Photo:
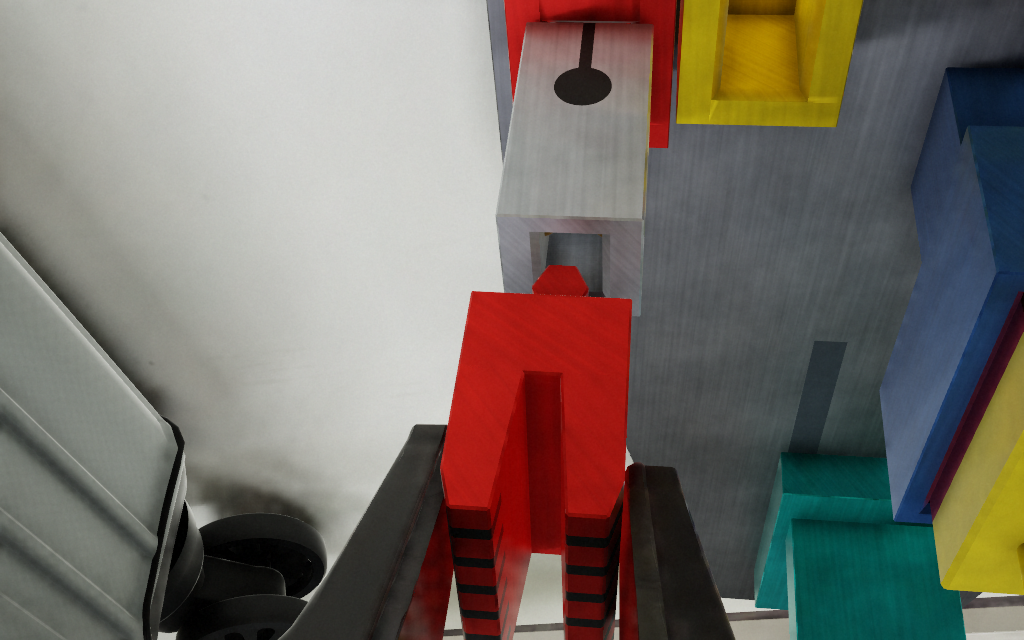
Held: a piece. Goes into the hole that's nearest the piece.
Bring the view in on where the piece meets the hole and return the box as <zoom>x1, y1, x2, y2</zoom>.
<zoom>370, 170, 740, 540</zoom>
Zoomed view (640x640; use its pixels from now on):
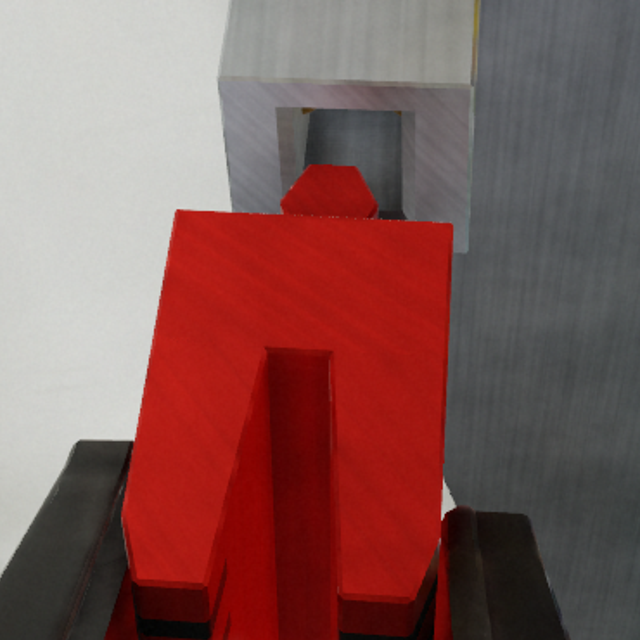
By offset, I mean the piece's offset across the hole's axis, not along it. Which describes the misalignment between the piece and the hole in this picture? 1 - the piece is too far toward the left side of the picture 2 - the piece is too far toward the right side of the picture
1
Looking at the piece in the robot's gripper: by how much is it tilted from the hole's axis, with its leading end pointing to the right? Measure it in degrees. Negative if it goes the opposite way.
0
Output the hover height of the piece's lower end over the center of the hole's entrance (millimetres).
2.8 mm
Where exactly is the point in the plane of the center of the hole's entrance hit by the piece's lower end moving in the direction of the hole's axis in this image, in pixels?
(335, 187)
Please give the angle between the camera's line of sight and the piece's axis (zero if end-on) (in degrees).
46°
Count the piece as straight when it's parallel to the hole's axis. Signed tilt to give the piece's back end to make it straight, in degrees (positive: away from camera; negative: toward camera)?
+5°
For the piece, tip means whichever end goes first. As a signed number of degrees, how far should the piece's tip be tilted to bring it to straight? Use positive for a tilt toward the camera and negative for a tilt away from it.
+5°
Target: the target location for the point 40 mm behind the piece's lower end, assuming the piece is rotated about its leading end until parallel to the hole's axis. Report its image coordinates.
(289, 633)
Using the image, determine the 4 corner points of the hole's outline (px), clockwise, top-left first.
(282, 111), (408, 116), (408, 226), (290, 221)
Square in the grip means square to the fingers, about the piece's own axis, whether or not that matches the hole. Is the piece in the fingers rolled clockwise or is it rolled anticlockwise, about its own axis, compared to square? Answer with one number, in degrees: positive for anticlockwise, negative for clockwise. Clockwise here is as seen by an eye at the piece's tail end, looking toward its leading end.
2
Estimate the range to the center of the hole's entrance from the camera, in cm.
16.8 cm
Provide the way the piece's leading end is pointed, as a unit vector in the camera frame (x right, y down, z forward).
[0.10, -0.73, 0.67]
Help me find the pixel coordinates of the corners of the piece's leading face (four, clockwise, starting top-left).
(301, 161), (365, 164), (363, 261), (302, 258)
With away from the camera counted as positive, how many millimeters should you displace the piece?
-2.4 mm
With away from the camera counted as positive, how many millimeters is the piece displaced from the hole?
2.4 mm
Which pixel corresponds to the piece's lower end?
(333, 212)
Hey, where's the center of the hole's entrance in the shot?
(347, 170)
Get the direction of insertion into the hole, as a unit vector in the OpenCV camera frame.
[0.11, -0.79, 0.61]
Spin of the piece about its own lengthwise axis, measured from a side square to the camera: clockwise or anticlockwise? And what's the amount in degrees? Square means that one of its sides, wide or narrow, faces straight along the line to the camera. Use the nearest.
anticlockwise, 4°
